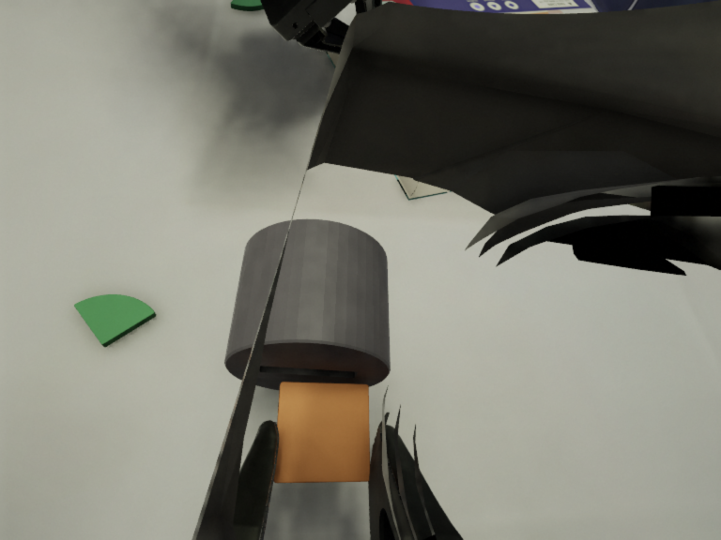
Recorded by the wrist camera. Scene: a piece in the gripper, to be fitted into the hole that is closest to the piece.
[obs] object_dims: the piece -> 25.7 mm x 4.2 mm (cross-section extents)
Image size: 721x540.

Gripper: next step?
Tilt the piece's back end 6.0° toward the viewer, pivoting on its leading end. Twist it 2.5° anticlockwise, as seen from its back end. Move the piece 4.8 mm to the left and 5.1 mm toward the viewer. Then slide it straight in.
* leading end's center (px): (324, 384)
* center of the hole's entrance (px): (308, 372)
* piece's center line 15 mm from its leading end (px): (323, 439)
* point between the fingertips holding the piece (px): (326, 437)
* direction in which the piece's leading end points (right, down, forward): [-0.01, -0.91, 0.42]
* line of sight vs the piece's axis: 80.2°
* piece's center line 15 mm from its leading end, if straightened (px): (321, 438)
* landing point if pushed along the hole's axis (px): (324, 378)
